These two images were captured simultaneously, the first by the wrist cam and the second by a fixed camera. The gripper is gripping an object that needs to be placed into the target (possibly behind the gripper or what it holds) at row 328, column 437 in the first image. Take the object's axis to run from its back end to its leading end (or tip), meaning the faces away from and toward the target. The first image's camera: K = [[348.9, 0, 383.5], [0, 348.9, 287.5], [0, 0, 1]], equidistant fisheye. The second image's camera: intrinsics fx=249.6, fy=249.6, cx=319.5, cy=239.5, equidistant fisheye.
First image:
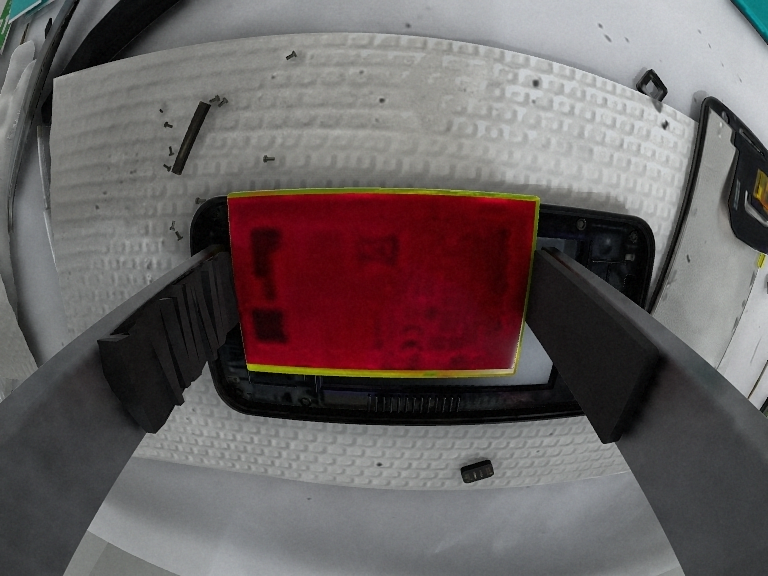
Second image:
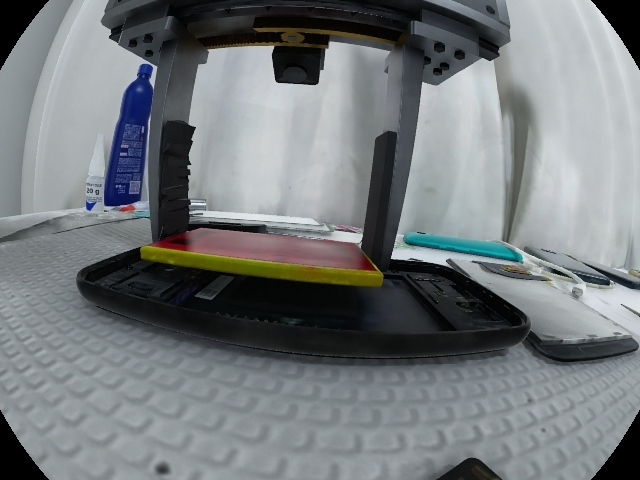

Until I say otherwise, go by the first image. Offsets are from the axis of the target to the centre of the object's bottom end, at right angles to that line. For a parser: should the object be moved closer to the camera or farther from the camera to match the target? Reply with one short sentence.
It should be moved farther from the camera.
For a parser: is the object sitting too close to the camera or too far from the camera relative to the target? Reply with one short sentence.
It is too close to the camera.
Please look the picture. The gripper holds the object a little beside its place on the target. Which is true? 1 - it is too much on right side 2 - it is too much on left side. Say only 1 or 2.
2
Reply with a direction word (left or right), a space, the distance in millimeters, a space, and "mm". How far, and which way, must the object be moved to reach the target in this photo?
right 12.7 mm
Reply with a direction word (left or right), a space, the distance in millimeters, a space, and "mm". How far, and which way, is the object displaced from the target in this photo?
left 12.7 mm
